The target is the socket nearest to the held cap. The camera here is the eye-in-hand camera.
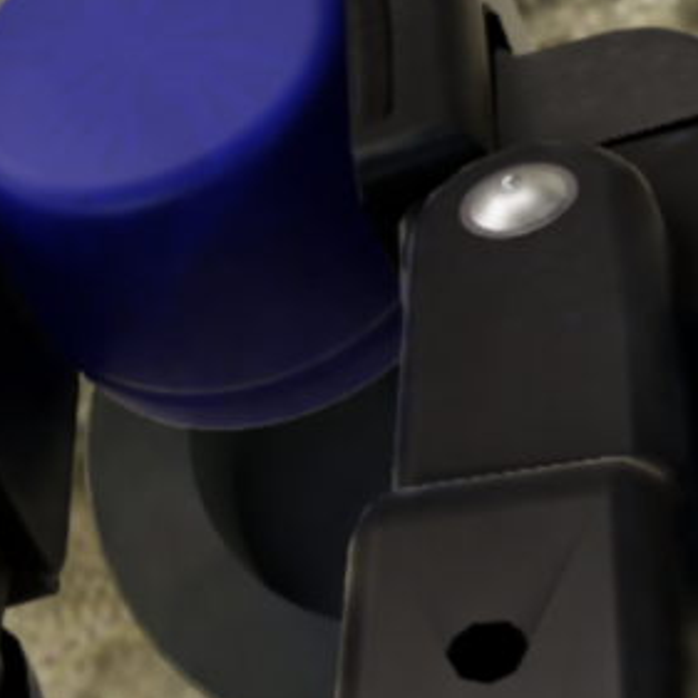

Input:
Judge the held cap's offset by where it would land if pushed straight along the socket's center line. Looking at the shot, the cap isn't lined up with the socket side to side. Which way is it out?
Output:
Left
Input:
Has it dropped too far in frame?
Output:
No
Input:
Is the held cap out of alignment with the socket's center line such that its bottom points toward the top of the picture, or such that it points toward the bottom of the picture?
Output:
down
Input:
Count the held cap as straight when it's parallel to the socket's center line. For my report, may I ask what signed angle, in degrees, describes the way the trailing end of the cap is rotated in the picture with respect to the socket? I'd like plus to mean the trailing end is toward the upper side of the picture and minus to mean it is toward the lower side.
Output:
+16°
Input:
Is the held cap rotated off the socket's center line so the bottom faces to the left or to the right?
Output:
right
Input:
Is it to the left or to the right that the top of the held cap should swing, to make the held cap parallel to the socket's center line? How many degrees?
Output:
right, 2°
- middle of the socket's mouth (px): (379, 423)
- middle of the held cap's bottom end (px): (261, 255)
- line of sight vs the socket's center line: 22°
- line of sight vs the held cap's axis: 42°
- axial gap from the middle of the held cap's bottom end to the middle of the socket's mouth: 32.5 mm
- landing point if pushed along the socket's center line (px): (366, 407)
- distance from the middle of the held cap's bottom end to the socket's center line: 1.7 mm
